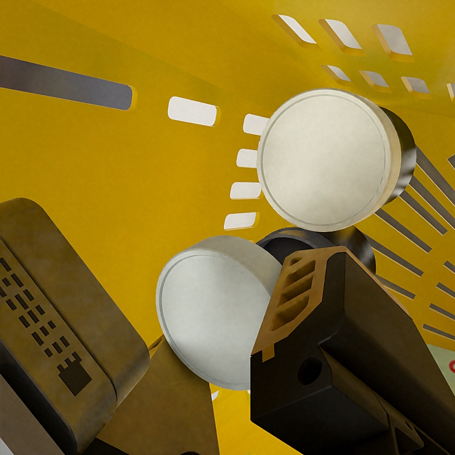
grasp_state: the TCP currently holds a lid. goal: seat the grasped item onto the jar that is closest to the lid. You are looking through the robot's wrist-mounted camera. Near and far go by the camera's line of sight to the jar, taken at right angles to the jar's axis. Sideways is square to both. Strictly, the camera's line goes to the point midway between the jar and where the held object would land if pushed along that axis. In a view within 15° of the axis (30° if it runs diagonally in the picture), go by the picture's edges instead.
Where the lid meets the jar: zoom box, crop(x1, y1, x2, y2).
crop(140, 150, 420, 430)
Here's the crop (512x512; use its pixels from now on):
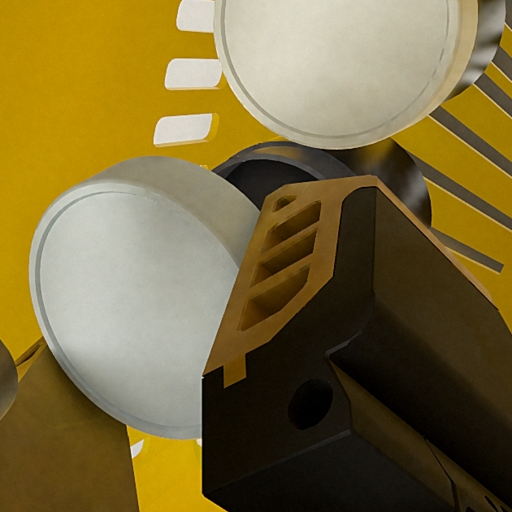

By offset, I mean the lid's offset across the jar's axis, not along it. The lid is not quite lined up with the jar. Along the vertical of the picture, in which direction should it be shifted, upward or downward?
Downward

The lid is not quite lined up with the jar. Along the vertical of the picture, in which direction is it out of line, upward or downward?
Upward

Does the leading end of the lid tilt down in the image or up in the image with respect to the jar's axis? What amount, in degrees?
6° up
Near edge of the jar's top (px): (351, 205)
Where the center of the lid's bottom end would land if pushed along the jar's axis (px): (248, 240)
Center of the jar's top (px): (268, 254)
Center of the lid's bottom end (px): (176, 282)
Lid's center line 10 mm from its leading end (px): (149, 303)

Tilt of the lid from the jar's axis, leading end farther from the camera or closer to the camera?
Closer

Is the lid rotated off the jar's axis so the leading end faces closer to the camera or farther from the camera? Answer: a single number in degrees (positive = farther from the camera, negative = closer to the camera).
-5
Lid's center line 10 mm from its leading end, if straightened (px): (149, 297)
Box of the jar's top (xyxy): [180, 154, 368, 352]
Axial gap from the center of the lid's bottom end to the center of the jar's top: 33.8 mm

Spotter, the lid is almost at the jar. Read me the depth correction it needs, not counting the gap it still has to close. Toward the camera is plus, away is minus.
+2.8 mm

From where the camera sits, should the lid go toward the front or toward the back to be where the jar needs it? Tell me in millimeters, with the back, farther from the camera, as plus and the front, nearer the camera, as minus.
-2.8 mm
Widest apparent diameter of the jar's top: 208 px
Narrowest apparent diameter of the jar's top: 178 px
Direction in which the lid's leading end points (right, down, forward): [0.53, -0.28, 0.80]
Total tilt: 7°
